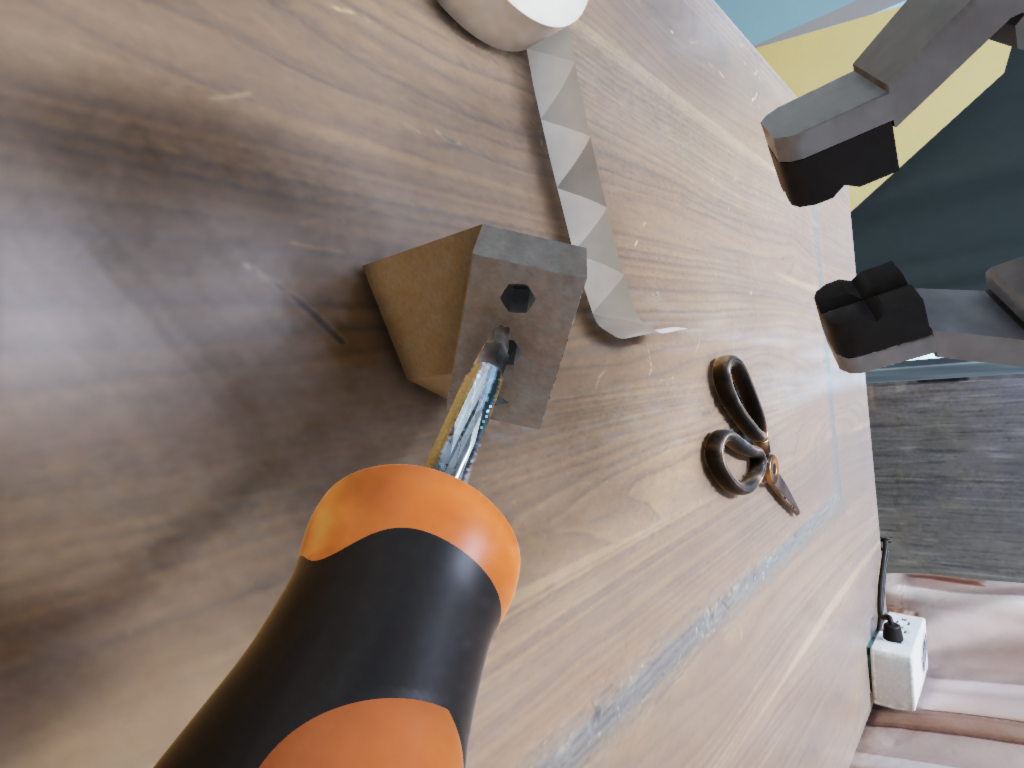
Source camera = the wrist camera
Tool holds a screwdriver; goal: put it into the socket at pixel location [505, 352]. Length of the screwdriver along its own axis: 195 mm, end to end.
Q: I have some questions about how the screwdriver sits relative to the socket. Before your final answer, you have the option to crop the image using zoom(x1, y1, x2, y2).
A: zoom(430, 240, 590, 400)
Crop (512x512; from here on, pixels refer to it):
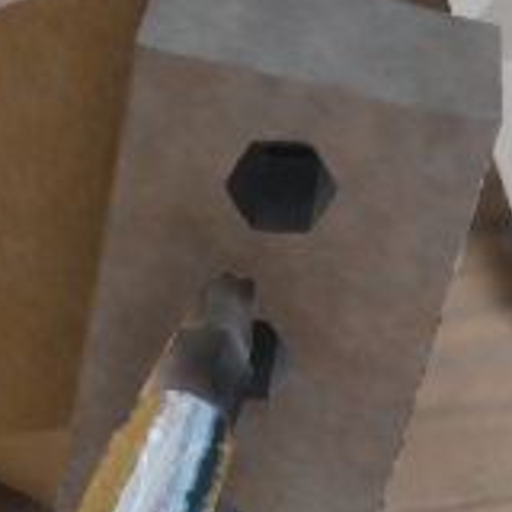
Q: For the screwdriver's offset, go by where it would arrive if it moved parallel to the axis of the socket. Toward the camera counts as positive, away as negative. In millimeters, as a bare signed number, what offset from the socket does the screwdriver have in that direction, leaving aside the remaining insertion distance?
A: 10.1
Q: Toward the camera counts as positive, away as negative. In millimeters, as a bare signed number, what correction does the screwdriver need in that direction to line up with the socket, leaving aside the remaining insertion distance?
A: -10.1
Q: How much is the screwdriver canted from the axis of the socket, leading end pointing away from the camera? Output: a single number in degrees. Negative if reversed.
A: 3
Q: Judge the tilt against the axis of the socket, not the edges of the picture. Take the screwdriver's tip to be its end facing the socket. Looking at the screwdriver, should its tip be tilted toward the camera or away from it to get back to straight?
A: toward
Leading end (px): (237, 284)
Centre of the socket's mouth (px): (240, 359)
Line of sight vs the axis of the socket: 34 degrees
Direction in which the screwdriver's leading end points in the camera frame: [0.17, -0.53, 0.83]
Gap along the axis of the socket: 4.3 mm
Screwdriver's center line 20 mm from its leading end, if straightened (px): (208, 426)
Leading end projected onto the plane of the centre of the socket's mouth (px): (242, 258)
